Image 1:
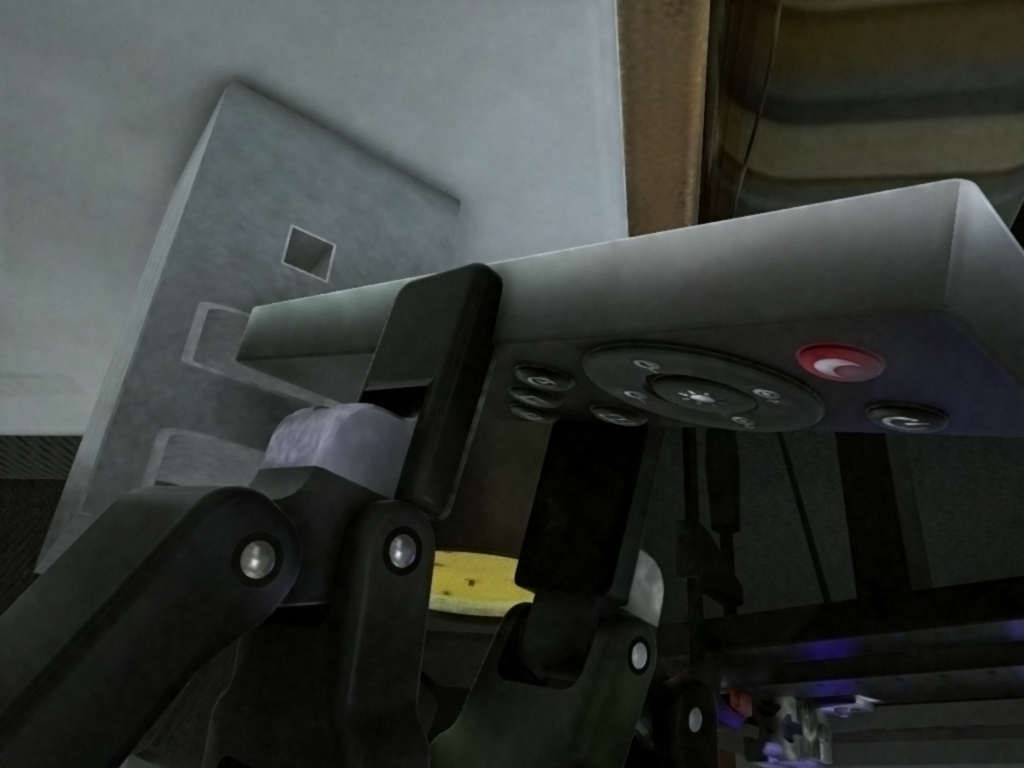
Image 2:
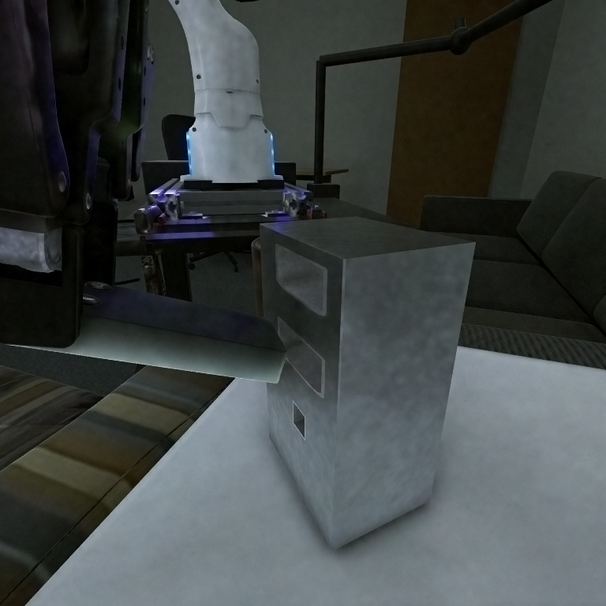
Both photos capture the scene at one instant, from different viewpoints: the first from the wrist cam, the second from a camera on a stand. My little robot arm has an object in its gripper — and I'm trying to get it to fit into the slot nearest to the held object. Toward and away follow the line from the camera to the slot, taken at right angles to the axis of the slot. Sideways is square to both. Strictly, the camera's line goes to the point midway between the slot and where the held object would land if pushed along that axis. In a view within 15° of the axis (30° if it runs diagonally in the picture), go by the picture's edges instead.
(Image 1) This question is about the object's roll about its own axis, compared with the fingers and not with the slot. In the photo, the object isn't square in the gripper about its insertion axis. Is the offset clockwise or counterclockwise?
Counterclockwise

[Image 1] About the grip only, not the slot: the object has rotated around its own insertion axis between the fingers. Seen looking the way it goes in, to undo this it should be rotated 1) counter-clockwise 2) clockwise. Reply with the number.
2

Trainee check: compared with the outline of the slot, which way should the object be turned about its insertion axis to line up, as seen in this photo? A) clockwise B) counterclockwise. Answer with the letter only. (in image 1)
A

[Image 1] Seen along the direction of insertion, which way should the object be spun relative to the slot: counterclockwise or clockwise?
It should be spun clockwise.

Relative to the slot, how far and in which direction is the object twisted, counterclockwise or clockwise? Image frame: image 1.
It's twisted 2° counterclockwise.

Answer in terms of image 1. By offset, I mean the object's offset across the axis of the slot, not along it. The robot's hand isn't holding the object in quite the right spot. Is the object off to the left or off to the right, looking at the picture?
It's off to the right.

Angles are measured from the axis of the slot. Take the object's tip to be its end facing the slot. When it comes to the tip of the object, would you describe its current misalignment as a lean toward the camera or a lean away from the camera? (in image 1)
Away

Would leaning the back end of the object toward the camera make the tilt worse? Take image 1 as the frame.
Yes

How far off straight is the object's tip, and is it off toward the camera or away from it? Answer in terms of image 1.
13°, away from the camera

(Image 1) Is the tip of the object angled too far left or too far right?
Too far left

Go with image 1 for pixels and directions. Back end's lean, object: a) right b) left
a

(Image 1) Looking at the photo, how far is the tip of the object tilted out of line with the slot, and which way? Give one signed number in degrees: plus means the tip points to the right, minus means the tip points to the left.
-18°
